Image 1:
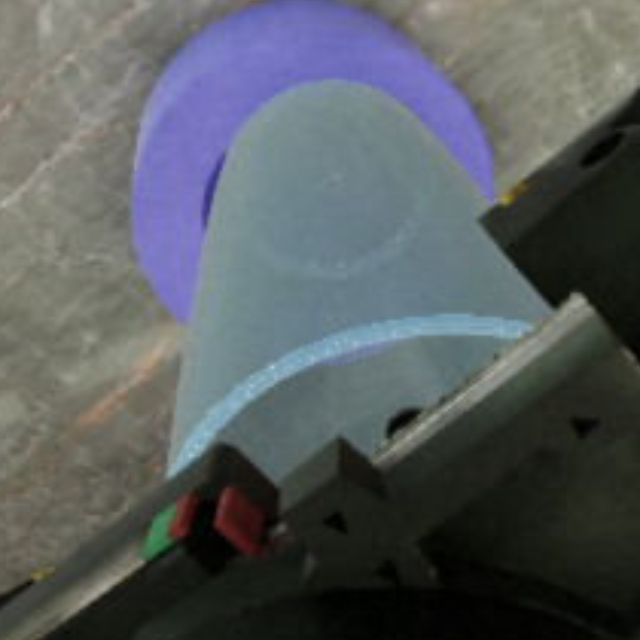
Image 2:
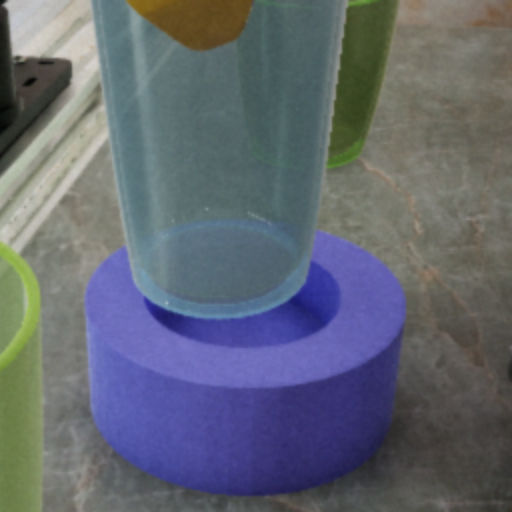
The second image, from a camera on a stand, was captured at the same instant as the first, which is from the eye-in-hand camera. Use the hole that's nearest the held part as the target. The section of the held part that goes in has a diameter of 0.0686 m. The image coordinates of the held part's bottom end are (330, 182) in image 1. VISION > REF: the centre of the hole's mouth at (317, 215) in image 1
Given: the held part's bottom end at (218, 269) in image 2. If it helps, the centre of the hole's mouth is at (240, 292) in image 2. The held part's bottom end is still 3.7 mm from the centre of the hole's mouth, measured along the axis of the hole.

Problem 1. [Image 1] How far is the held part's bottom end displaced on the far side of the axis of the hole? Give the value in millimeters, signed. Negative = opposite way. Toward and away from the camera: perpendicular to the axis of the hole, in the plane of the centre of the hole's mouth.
-10.7
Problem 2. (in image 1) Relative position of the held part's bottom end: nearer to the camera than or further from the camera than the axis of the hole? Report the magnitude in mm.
Nearer, 10.7 mm
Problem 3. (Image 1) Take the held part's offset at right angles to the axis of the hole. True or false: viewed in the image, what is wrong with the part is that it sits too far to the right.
True
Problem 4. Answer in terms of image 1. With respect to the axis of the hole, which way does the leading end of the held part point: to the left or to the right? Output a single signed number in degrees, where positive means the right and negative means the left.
+3
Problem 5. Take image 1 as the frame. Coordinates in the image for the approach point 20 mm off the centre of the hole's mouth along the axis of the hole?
(327, 245)
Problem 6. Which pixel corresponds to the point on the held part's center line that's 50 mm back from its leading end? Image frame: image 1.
(350, 265)
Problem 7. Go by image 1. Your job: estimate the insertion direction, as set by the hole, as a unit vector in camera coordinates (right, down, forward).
[-0.29, -0.36, 0.89]
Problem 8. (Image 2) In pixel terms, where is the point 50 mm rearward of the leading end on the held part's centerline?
(218, 148)
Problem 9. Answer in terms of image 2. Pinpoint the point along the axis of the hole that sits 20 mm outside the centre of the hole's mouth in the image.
(242, 244)
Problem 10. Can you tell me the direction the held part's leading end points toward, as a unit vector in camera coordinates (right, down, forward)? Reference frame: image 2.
[0.12, 0.80, 0.58]
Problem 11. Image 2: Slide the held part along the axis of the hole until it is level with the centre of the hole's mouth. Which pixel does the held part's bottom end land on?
(218, 277)
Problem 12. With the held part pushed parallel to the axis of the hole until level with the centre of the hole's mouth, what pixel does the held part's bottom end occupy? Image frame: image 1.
(328, 177)
